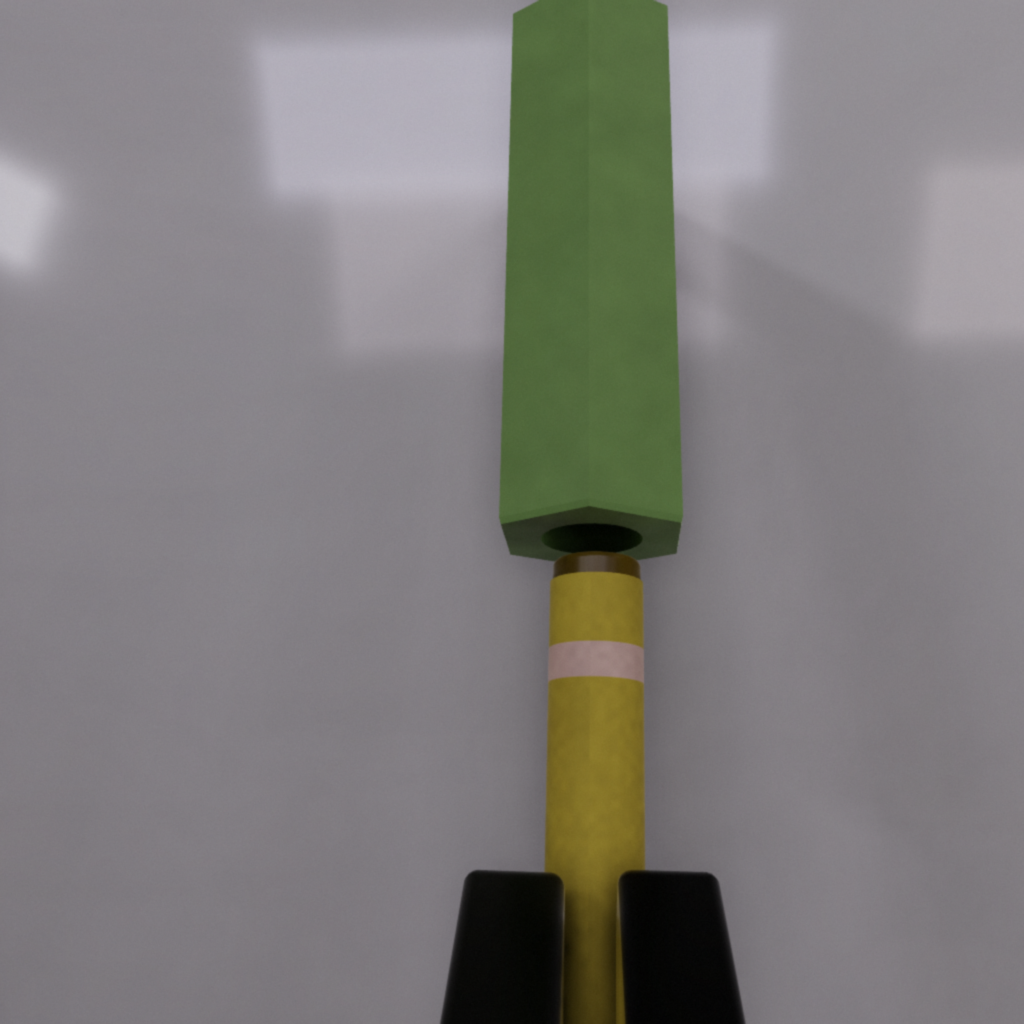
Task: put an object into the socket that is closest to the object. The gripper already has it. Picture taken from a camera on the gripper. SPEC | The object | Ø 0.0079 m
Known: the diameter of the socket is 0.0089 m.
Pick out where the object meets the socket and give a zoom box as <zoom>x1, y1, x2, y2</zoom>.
<zoom>270, 350, 870, 950</zoom>
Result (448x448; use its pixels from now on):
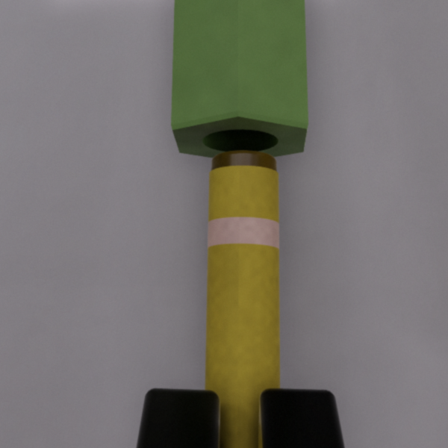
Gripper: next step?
Shift the object 2.2 mm further from the camera. Then guide it straight in.
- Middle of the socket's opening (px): x=240, y=141
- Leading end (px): x=243, y=157
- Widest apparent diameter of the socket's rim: 76 px
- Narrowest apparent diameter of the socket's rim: 23 px
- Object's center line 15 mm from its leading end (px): x=243, y=290
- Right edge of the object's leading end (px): x=276, y=158
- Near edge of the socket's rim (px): x=240, y=129
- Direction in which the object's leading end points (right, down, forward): [0.03, -0.95, 0.31]
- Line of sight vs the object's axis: 75°
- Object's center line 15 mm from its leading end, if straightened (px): x=244, y=290
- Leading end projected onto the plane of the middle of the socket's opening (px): x=243, y=135
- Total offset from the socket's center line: 2.2 mm
